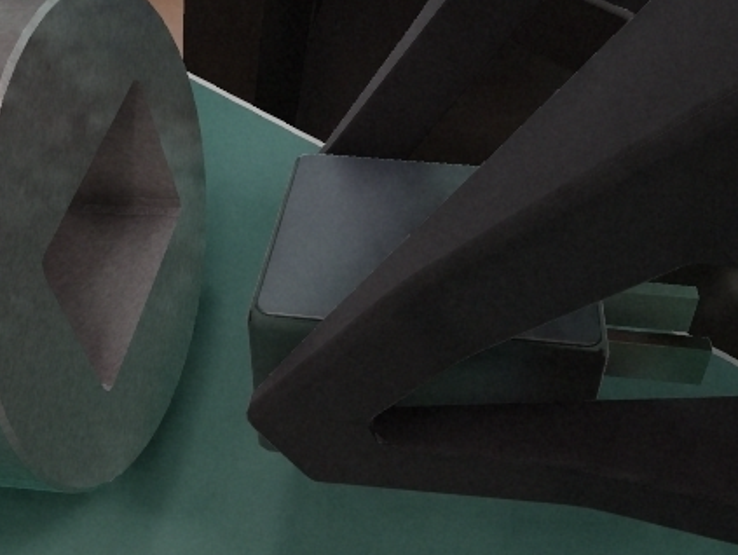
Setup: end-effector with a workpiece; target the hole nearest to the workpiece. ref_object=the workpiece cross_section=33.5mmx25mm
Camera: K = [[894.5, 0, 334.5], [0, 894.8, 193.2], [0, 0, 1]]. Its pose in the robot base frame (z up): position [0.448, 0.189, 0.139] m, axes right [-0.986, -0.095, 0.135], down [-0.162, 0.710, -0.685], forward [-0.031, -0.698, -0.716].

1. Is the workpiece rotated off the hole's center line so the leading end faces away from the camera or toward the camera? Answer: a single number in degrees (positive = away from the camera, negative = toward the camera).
-5
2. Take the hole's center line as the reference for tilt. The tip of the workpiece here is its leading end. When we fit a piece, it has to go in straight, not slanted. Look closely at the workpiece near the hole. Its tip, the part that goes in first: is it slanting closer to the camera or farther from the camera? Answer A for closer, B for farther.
A
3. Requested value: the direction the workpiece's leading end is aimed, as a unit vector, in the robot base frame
[0.99, -0.04, -0.16]
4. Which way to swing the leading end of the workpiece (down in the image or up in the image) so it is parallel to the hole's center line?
Down
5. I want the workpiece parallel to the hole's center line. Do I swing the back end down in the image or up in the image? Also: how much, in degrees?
3° up
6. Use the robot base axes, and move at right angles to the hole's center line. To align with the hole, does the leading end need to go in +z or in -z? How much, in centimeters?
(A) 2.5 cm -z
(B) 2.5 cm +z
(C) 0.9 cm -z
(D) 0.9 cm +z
D
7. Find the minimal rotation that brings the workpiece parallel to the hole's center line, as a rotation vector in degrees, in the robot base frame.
[0, 6, -1]
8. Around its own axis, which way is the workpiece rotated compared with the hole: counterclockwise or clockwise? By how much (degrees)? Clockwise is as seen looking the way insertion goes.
8° clockwise
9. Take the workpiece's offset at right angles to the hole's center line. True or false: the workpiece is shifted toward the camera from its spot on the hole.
False
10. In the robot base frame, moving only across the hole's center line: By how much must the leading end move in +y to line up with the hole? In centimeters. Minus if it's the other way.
-0.2
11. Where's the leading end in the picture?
(275, 294)
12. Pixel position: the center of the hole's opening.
(123, 231)
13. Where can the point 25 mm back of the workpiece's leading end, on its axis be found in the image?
(463, 312)
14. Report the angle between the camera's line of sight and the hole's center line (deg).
65
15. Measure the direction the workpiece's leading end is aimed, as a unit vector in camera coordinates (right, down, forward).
[-0.99, -0.08, 0.11]
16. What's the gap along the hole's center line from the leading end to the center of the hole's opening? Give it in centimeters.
2.0 cm
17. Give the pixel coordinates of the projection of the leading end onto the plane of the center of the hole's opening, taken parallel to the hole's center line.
(137, 287)
